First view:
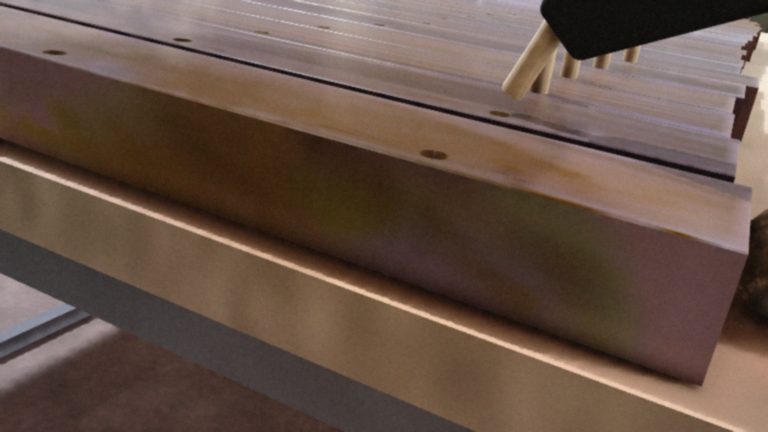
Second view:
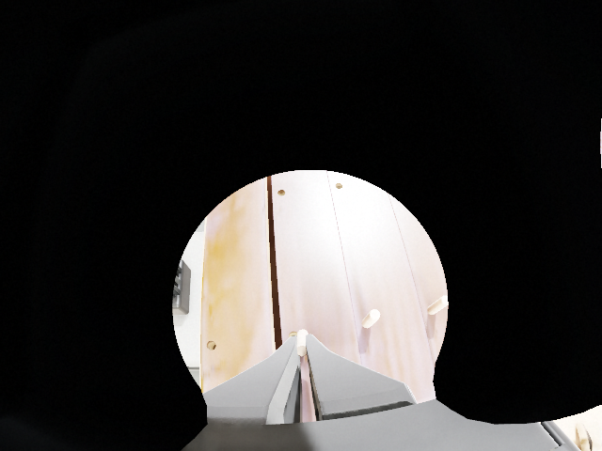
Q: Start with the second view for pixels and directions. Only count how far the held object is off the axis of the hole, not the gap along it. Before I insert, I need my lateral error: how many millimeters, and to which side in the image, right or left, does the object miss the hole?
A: 4.7 mm, right
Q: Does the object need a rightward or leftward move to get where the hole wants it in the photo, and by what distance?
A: Leftward, 4.7 mm
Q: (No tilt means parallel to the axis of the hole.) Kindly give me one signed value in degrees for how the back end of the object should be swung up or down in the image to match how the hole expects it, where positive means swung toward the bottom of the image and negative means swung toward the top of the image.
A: -24°
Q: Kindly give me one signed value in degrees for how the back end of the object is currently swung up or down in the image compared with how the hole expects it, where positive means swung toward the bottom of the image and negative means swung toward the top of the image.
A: +24°
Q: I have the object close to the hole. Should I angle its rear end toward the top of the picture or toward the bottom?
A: Top
